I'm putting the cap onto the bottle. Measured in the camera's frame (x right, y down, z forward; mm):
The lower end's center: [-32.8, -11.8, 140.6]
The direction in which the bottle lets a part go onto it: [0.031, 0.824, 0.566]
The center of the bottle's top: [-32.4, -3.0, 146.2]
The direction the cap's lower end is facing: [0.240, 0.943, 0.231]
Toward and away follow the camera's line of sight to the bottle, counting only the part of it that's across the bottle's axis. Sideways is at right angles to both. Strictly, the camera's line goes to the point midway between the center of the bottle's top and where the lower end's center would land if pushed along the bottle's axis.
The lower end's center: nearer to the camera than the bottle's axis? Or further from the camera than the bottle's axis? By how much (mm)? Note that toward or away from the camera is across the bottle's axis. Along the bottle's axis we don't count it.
further, 0.4 mm
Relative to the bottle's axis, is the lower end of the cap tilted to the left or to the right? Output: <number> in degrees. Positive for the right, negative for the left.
6
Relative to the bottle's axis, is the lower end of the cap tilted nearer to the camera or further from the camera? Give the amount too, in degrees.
nearer, 23°
